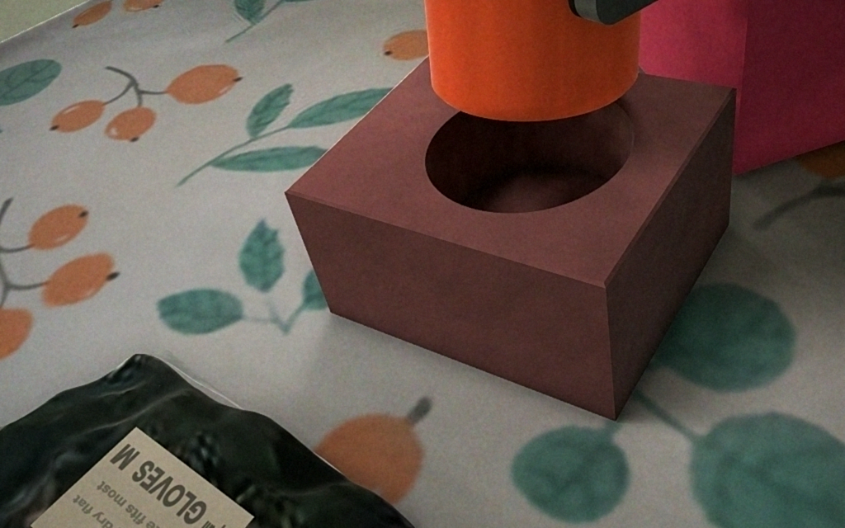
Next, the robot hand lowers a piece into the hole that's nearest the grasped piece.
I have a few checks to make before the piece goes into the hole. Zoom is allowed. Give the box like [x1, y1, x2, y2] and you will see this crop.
[400, 0, 770, 370]
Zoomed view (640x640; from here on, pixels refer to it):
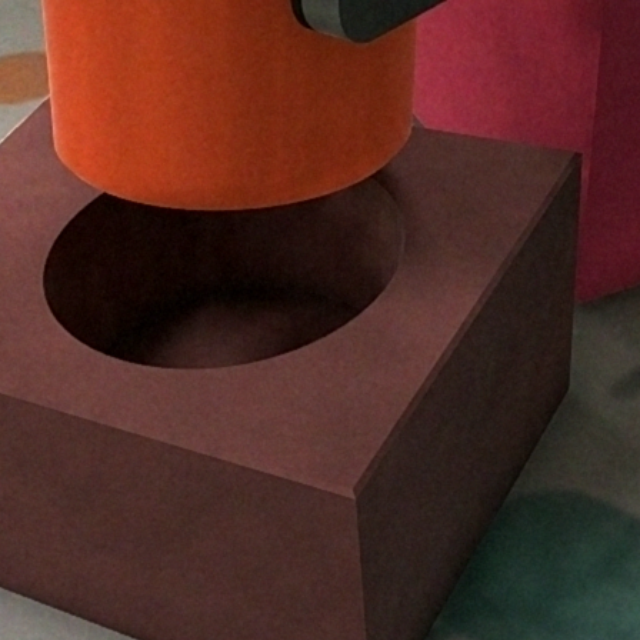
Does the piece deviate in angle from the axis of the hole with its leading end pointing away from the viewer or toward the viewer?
toward
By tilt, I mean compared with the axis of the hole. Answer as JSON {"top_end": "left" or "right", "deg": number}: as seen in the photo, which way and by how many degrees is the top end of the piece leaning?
{"top_end": "right", "deg": 6}
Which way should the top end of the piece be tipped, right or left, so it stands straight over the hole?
It should be tipped left.
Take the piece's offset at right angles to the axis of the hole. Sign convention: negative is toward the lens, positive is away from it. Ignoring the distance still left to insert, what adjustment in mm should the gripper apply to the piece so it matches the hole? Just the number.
-9.6
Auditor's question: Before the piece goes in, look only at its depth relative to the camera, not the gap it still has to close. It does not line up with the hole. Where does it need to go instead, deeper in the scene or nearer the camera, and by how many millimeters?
Nearer the camera, 9.6 mm
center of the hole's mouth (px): (219, 249)
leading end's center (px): (230, 134)
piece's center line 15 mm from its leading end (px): (229, 16)
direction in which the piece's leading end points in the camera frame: [0.08, 0.82, 0.57]
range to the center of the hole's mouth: 19.1 cm
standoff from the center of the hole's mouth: 10.2 mm
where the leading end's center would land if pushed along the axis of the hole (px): (239, 202)
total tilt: 10°
